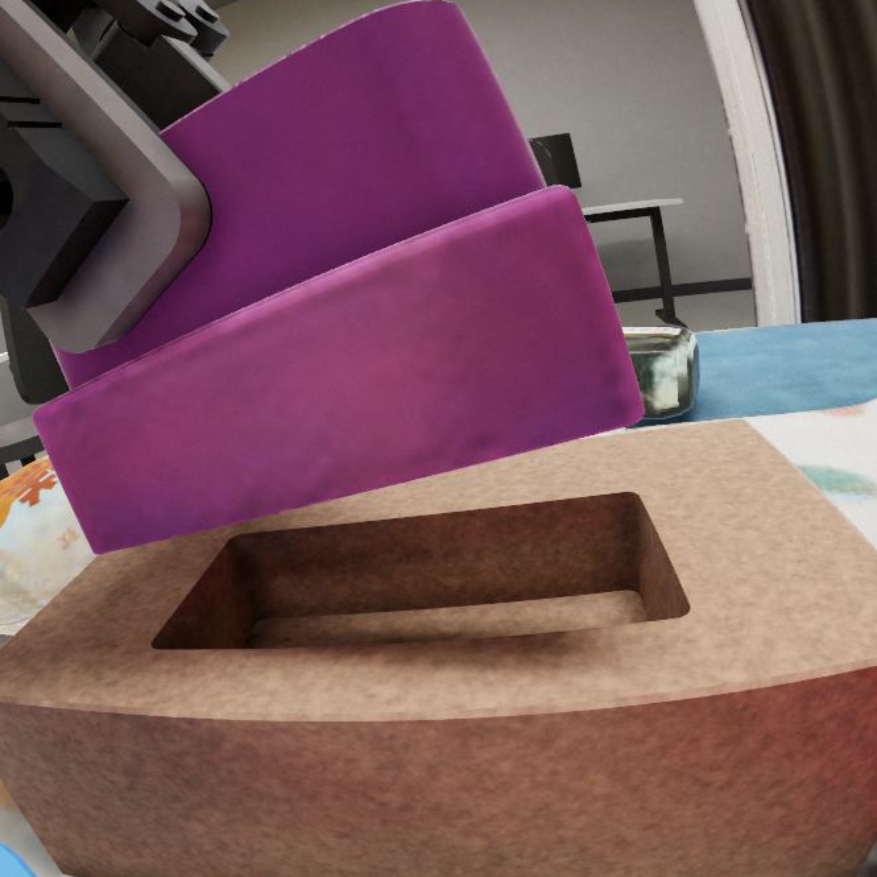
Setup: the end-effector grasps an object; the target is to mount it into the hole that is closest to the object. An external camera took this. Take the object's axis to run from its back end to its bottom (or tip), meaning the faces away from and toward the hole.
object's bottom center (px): [360, 452]
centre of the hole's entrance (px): [415, 568]
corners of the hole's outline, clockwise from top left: [232, 534], [636, 490], [694, 615], [145, 649]
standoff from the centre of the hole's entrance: 17.6 mm
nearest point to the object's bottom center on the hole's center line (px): [391, 439]
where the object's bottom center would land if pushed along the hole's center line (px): [387, 584]
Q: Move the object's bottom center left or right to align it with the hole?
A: right
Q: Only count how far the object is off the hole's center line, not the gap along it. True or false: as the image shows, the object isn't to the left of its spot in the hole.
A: False
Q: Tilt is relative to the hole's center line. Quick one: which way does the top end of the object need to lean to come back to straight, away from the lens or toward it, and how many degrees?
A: Toward the lens, 6°
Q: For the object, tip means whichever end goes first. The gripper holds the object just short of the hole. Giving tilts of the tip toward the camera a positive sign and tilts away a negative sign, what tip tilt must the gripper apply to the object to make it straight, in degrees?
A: -6°
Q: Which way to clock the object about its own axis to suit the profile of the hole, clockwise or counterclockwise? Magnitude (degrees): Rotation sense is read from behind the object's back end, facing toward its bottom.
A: counterclockwise, 8°
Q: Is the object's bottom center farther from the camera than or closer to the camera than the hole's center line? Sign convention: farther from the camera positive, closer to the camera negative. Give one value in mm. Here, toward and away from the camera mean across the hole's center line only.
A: -2.6
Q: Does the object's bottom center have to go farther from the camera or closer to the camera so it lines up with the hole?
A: farther
